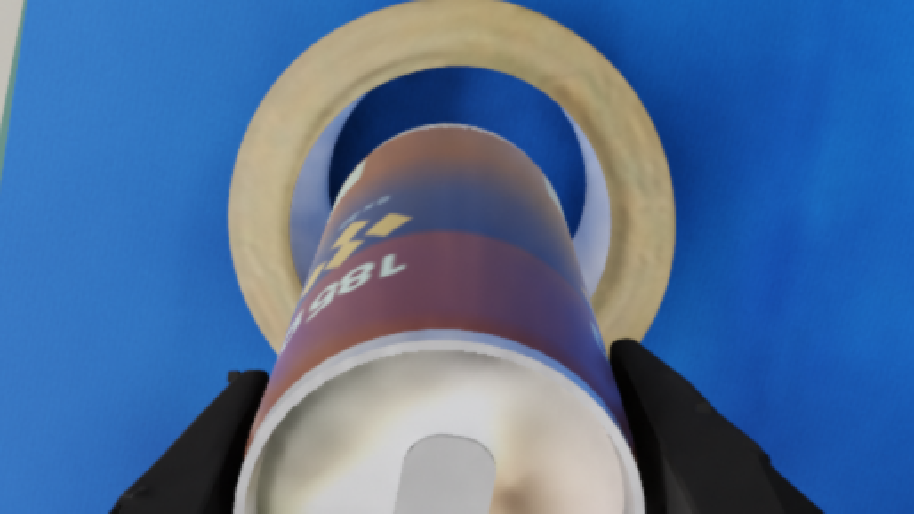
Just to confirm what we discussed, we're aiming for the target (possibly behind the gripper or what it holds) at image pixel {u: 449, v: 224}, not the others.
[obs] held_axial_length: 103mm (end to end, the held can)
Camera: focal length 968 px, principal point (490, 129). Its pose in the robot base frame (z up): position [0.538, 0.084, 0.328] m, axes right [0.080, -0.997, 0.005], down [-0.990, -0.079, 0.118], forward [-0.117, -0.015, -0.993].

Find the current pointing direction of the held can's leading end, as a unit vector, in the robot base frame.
[0.14, 0.04, -0.99]

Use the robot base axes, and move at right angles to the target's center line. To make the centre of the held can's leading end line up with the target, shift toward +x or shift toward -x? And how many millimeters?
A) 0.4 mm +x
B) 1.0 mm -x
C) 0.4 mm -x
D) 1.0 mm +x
B

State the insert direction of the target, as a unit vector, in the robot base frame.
[0.00, 0.00, -1.00]

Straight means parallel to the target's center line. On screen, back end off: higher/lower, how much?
Lower, 8°

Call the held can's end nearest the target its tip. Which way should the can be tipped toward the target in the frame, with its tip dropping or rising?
dropping

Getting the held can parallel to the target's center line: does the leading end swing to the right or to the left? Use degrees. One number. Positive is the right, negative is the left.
2

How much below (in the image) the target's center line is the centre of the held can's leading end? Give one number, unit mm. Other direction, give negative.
-1.0

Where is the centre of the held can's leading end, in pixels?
(448, 230)

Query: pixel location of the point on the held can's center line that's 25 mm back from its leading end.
(447, 274)

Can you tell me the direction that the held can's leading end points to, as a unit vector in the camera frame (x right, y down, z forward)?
[-0.03, -0.26, 0.97]

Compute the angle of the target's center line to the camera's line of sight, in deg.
12

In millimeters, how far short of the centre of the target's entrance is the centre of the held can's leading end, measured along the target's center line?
Hard to tell from nearly end-on: about 2 to 27 mm. A look from the side would help.

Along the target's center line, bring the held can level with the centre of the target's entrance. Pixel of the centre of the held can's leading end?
(450, 219)

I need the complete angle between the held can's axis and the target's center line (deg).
8
